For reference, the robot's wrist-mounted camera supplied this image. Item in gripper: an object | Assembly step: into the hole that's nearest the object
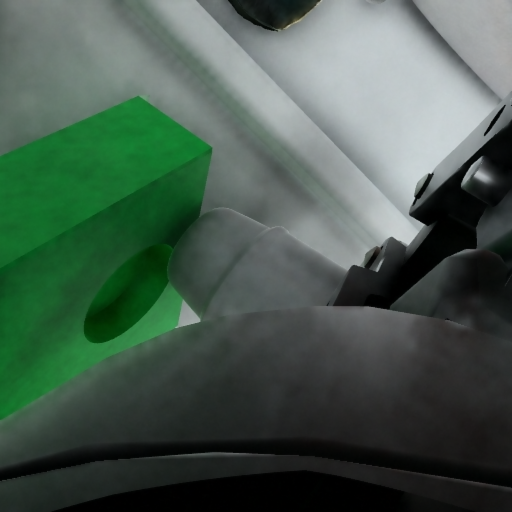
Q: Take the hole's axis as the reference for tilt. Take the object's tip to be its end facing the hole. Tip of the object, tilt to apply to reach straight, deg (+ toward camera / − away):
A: -5°
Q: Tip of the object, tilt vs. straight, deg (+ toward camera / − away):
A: 5°
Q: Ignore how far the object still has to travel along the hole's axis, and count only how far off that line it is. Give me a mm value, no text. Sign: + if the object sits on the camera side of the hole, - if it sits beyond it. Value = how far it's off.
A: -3
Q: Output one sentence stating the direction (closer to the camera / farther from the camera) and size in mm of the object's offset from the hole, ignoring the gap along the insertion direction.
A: The object is 3 mm farther from the camera.
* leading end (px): x=192, y=240
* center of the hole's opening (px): x=132, y=294
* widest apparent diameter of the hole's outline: 125 px
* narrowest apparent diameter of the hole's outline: 51 px
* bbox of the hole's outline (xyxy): [83, 243, 175, 343]
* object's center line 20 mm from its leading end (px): x=243, y=279
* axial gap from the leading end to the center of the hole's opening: 3 mm
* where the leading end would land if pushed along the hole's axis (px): x=185, y=235
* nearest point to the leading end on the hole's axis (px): x=138, y=299
